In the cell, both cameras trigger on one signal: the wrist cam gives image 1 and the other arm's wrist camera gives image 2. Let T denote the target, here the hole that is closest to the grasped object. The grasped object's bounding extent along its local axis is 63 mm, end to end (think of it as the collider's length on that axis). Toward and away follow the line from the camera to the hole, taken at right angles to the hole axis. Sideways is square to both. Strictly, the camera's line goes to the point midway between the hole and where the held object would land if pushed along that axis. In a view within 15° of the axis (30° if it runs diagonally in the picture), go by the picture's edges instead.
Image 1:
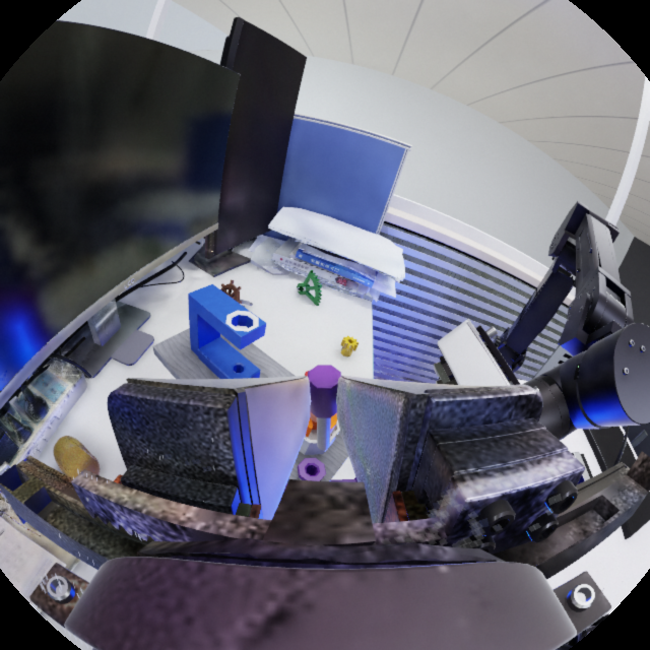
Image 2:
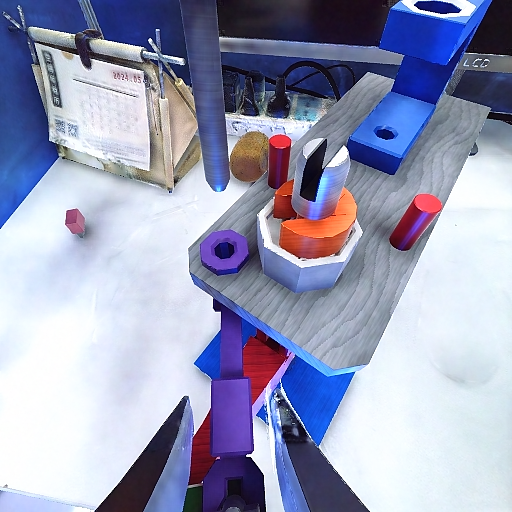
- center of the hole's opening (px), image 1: (312, 469)
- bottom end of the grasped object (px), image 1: (323, 447)
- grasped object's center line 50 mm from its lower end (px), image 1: (324, 395)
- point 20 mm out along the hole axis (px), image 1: (319, 457)
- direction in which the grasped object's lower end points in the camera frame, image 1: [-0.01, 0.80, 0.61]
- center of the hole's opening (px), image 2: (224, 248)
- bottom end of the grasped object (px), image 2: (219, 189)
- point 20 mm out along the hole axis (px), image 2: (217, 213)
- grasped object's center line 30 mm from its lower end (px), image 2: (205, 66)
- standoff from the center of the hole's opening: 30.0 mm
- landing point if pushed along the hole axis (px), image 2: (228, 248)
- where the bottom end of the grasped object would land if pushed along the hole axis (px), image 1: (311, 467)
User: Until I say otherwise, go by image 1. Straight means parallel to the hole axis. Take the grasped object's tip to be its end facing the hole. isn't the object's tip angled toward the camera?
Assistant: no
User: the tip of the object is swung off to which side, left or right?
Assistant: right
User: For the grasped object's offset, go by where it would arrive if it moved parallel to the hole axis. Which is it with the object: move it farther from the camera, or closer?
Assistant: Move it closer to the camera, 1.4 mm.
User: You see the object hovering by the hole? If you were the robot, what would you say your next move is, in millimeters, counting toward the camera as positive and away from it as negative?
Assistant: +1.4 mm
